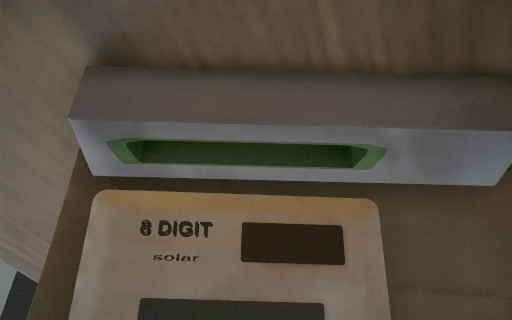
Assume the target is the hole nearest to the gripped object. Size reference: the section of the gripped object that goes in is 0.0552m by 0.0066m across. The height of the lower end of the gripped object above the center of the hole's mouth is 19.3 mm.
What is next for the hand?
Swing the gripped object's rear end 9.1° toward the camera, pivoting on its leading end. Move the gripped object 1.8 mm right and 10.4 mm away from the camera. Then push it straight in.
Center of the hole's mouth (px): (247, 154)
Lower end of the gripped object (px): (237, 197)
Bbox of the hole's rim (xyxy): [131, 140, 366, 167]
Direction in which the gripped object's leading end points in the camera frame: [0.02, -0.87, 0.48]
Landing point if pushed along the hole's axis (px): (240, 125)
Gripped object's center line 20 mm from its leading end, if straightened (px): (232, 294)
